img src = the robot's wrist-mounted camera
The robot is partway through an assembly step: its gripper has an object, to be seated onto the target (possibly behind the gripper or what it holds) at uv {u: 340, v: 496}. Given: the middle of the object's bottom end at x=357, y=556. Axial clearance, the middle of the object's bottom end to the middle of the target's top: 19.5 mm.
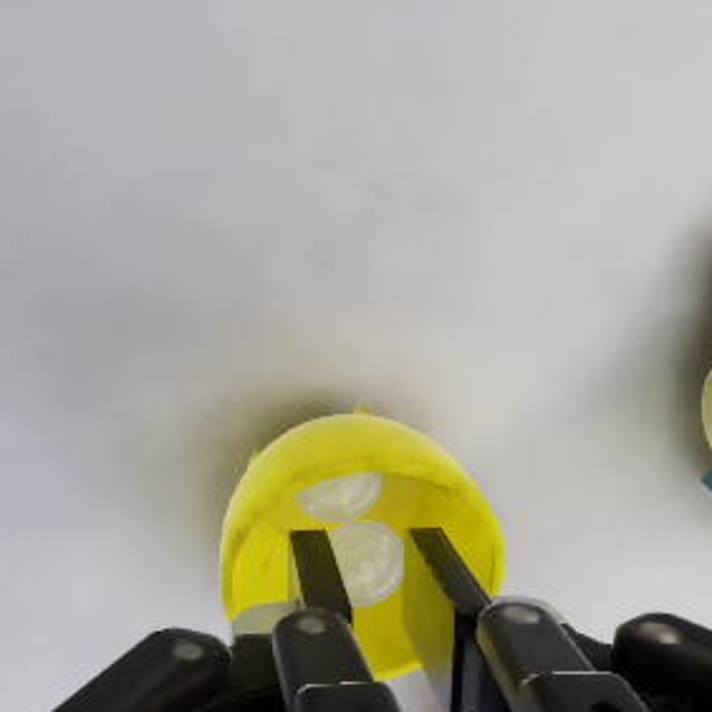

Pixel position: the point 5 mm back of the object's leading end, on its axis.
x=361, y=571
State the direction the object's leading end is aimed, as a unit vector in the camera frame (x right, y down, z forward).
[-0.06, -0.51, 0.86]
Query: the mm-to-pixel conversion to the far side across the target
3.6
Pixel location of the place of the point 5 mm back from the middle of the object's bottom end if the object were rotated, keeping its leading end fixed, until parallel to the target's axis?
x=361, y=572
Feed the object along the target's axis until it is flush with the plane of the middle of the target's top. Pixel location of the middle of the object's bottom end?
x=342, y=502
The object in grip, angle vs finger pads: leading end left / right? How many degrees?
0°
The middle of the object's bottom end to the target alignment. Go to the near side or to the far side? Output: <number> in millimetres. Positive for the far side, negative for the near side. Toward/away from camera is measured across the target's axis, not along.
-2
